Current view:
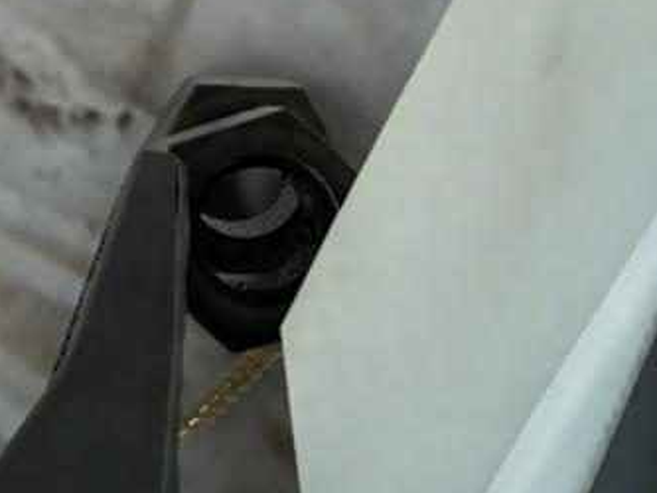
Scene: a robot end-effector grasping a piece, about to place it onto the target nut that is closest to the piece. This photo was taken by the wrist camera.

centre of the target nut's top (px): (246, 181)
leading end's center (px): (241, 220)
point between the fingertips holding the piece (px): (259, 215)
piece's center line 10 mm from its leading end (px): (259, 229)
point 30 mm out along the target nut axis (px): (295, 231)
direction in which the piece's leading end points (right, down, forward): [-0.15, 0.04, 0.99]
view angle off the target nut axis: 12.0°
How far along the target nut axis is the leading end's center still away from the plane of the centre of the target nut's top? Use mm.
Unclear when looking along the axis: roughly 7 to 25 mm. A side view would help.
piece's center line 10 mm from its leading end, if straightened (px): (256, 238)
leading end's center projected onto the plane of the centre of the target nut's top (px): (227, 202)
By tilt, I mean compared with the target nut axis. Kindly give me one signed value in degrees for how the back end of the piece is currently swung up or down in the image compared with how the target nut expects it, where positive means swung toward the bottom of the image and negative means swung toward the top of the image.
-4.5°
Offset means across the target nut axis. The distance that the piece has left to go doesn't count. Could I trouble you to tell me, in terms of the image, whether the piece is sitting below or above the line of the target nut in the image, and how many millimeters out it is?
Below, 2.3 mm
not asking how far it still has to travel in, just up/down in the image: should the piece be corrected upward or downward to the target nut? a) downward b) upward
b
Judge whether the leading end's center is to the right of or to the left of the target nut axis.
left
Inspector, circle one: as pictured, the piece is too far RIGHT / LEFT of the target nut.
Left
